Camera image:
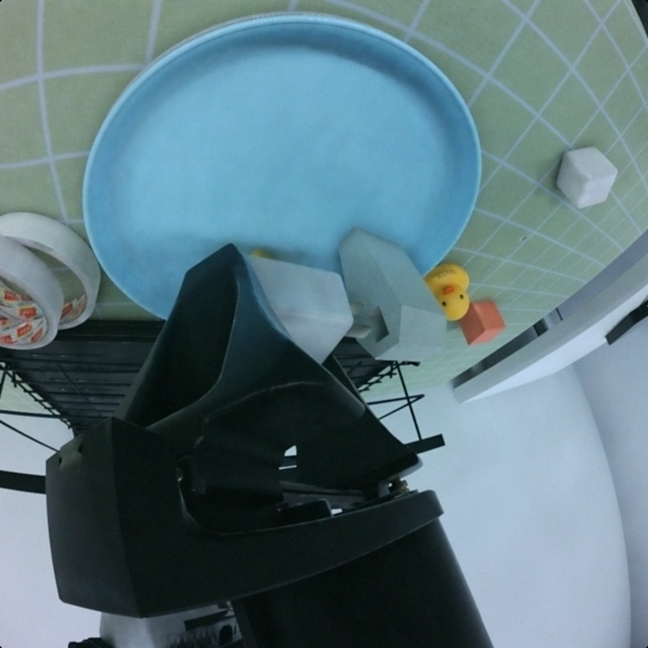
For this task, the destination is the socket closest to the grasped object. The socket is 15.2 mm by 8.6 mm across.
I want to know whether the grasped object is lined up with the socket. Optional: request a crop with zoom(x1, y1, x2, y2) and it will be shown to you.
zoom(230, 230, 430, 430)
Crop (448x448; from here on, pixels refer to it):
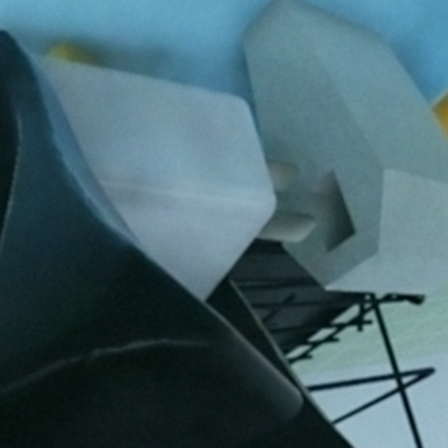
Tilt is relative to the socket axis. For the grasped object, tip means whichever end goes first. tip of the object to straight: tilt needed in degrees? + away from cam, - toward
+10°
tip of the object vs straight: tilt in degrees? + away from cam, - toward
-10°
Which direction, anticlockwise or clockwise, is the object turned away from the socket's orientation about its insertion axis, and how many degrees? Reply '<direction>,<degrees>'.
anticlockwise,6
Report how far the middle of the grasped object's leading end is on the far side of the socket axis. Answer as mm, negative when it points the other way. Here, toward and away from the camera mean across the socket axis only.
1
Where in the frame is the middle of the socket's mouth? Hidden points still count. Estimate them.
[330, 210]
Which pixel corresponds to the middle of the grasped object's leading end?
[301, 203]
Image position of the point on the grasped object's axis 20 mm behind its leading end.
[209, 189]
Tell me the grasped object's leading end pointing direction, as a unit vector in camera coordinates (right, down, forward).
[0.89, 0.13, 0.43]
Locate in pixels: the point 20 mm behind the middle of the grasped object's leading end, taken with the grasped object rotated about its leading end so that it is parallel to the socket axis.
[219, 190]
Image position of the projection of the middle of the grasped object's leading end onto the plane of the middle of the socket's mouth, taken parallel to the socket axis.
[329, 208]
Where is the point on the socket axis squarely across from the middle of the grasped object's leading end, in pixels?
[303, 206]
